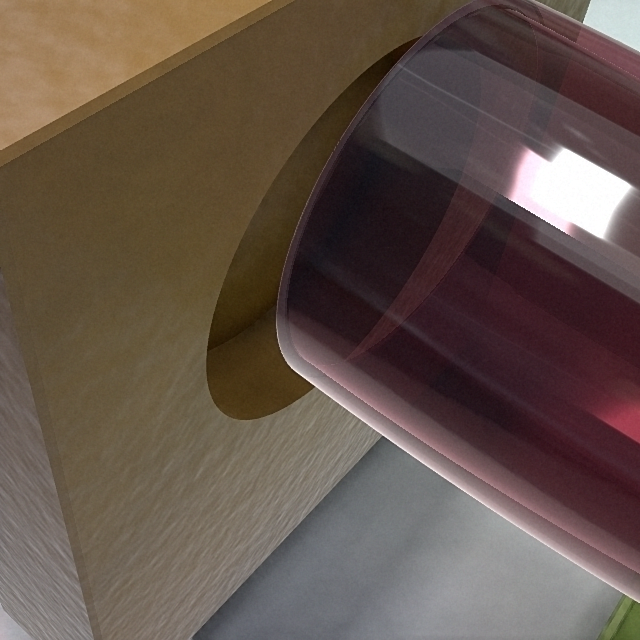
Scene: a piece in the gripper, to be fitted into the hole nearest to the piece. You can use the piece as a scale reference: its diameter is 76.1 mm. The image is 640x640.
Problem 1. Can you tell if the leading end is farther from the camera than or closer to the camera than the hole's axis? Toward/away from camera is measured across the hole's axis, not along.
Farther

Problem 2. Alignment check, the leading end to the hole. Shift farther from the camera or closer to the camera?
Closer

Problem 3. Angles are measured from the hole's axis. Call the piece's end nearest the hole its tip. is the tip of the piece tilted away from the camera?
yes

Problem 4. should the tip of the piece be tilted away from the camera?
no

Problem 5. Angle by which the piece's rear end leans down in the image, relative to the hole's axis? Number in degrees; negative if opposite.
1

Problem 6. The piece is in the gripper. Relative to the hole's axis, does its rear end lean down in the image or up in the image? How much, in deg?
1° down
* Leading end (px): (420, 199)
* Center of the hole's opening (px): (356, 240)
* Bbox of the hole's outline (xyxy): [206, 33, 480, 420]
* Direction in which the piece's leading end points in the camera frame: [-0.75, -0.53, 0.40]
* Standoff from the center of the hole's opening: 5.1 mm
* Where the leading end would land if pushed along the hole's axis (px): (397, 186)
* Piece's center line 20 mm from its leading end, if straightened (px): (514, 255)
